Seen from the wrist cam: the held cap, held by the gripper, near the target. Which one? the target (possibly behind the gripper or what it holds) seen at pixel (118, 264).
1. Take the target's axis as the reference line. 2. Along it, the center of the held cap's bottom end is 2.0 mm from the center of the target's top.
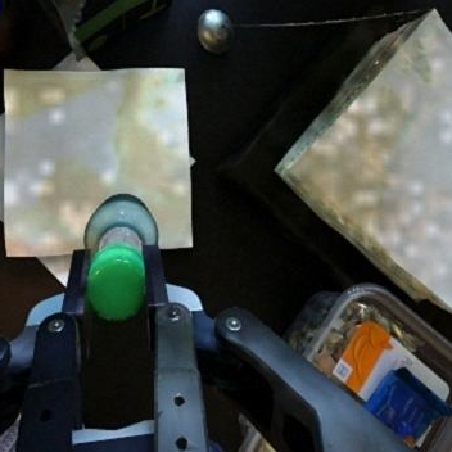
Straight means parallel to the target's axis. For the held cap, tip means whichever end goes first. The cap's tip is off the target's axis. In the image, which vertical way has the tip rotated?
Up
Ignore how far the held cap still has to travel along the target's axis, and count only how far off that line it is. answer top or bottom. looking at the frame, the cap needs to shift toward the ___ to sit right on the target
top
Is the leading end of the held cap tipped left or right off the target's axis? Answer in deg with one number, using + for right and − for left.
1
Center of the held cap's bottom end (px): [118, 270]
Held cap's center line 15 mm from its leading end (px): [117, 285]
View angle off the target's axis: 13°
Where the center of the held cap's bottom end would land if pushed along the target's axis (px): [118, 269]
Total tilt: 7°
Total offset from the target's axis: 2.4 mm
